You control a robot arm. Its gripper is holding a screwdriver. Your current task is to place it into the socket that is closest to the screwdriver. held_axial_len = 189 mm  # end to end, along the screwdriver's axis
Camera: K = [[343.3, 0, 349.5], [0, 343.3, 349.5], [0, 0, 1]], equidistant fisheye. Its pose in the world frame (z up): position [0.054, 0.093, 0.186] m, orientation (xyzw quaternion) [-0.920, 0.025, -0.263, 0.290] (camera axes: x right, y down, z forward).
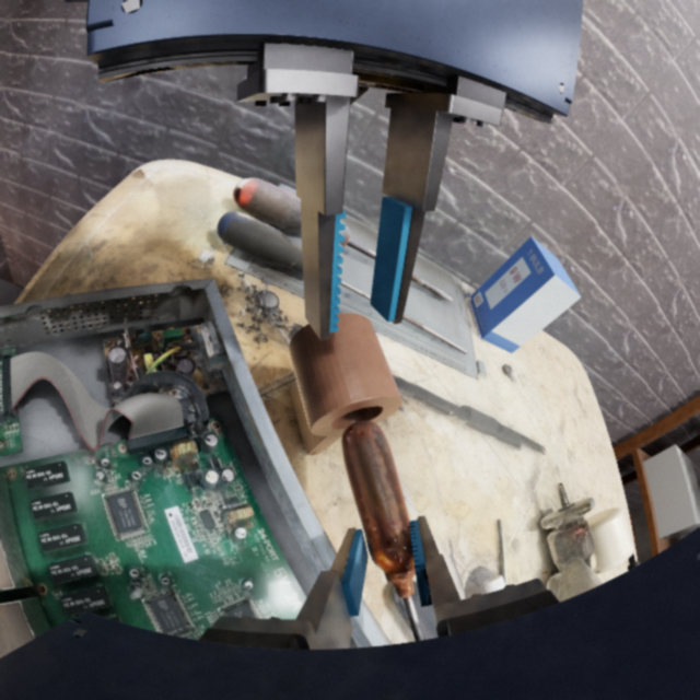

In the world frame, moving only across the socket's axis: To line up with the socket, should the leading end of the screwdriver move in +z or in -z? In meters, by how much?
+z, 0.0045 m

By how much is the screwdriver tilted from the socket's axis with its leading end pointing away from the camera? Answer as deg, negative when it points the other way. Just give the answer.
+12

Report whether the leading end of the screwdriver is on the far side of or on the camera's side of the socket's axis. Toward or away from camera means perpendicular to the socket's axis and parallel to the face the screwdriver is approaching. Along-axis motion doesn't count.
far side

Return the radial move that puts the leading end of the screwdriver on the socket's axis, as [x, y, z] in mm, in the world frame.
[-2.7, -0.3, 4.5]

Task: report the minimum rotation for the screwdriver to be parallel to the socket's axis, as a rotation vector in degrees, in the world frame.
[8, 1, 9]

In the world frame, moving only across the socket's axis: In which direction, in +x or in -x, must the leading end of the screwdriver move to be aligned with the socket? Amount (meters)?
-x, 0.0027 m

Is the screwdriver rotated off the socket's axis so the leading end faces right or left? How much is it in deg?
right, 3°

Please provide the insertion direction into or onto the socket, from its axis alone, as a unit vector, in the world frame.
[-0.11, 0.99, 0.00]
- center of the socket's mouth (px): [357, 418]
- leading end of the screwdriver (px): [358, 425]
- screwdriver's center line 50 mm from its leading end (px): [383, 514]
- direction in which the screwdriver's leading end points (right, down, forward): [-0.22, -0.74, 0.64]
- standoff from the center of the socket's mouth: 0.0024 m
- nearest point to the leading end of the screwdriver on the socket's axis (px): [358, 422]
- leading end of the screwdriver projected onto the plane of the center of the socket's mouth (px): [357, 421]
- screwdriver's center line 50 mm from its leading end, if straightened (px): [388, 514]
